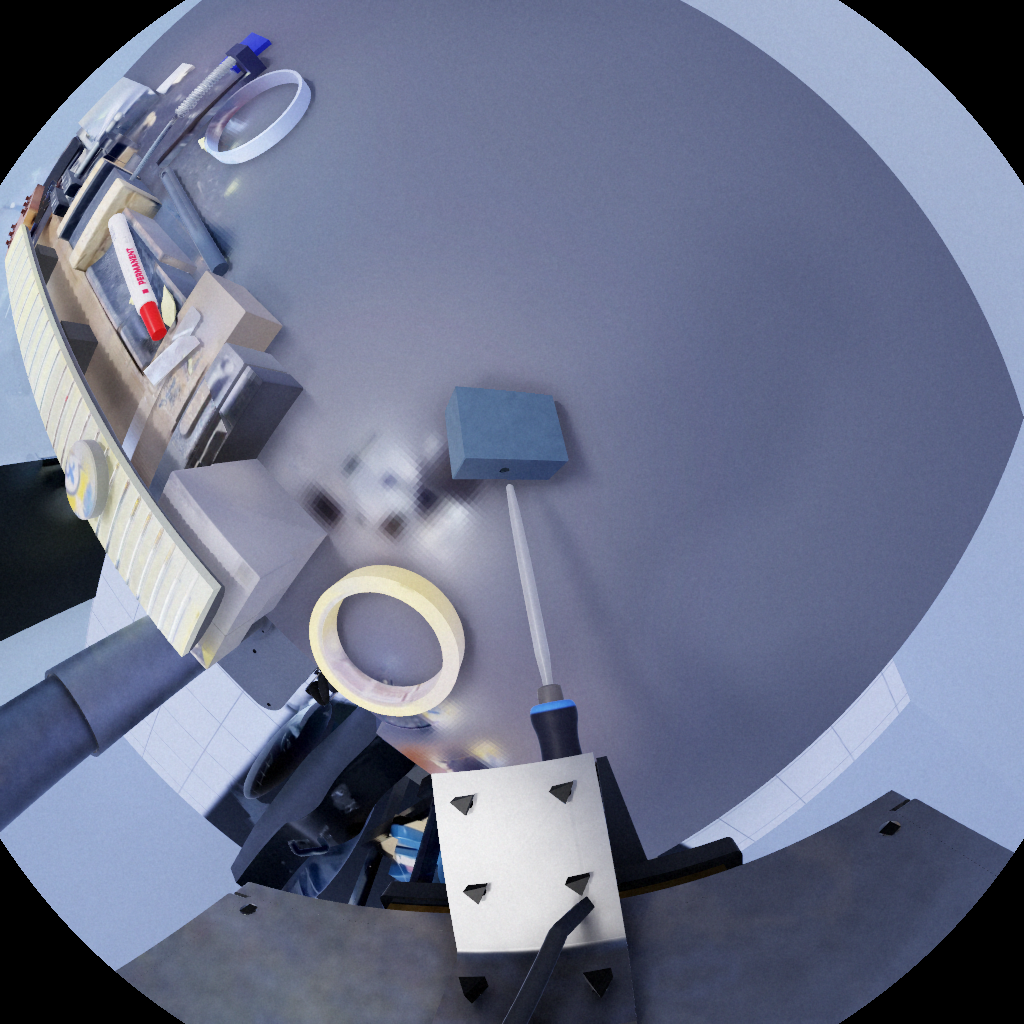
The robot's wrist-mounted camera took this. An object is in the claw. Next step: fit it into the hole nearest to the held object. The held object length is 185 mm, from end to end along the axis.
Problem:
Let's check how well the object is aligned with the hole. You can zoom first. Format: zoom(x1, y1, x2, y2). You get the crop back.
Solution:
zoom(470, 460, 570, 560)
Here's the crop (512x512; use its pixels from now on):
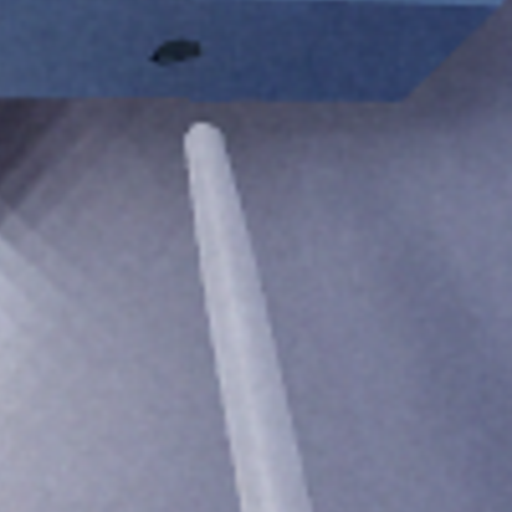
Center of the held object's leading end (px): [200, 133]
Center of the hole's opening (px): [180, 51]
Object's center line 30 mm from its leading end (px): [257, 422]
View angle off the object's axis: 58°
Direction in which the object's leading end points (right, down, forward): [-0.17, -0.86, 0.48]
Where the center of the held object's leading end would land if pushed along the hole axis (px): [185, 48]

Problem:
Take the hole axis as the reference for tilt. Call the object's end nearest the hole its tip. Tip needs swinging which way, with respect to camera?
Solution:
Toward the camera.

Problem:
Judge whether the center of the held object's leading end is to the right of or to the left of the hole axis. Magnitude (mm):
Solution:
Right, 0.5 mm

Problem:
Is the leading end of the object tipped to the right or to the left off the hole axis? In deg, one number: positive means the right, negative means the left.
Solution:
-1
